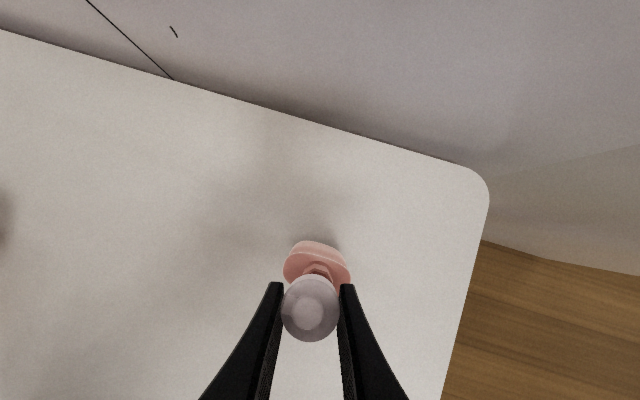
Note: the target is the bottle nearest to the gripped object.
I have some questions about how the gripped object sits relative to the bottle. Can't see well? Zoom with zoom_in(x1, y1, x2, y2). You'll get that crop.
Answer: zoom_in(230, 230, 350, 350)
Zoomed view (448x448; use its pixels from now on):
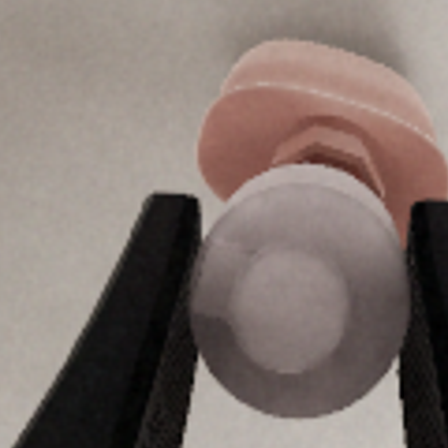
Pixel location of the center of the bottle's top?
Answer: (321, 207)
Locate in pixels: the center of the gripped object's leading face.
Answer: (304, 263)
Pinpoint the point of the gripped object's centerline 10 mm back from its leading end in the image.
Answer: (300, 288)
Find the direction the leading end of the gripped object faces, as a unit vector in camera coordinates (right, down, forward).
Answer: [0.01, 0.14, 0.99]
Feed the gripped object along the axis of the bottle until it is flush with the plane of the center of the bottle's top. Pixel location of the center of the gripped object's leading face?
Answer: (310, 208)
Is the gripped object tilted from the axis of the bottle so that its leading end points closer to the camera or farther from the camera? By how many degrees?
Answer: 4° farther
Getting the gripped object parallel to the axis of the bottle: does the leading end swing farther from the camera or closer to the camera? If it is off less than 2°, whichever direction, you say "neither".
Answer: closer
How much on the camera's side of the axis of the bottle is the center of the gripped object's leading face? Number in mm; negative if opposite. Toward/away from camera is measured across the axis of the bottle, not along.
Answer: -0.3
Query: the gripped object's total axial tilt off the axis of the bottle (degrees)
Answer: 4
